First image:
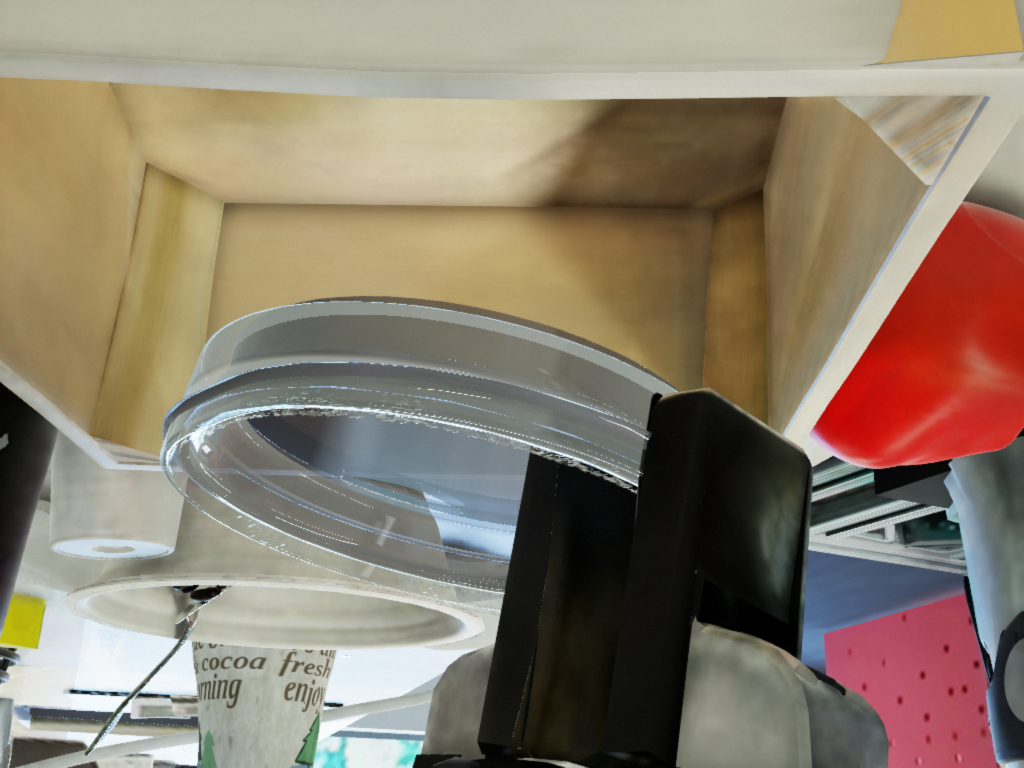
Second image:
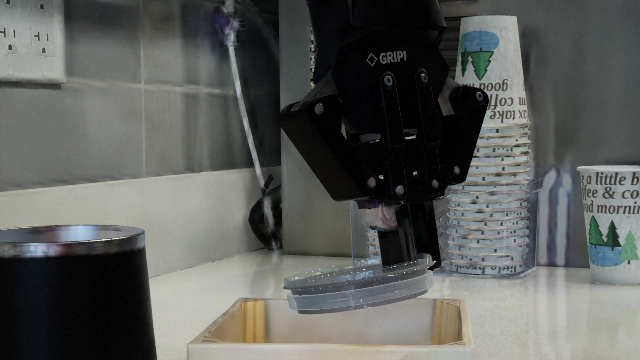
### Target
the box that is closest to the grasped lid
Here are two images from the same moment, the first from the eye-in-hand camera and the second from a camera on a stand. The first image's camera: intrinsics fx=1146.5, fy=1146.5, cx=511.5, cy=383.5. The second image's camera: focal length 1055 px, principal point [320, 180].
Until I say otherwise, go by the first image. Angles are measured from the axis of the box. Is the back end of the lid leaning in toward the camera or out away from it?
toward
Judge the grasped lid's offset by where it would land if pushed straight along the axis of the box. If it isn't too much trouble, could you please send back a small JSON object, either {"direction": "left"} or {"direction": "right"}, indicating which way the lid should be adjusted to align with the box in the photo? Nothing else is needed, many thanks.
{"direction": "left"}
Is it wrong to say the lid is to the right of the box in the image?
No
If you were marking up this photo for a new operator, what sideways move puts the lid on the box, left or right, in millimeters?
Left, 11.5 mm
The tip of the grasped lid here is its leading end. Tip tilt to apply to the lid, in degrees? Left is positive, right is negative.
+9°
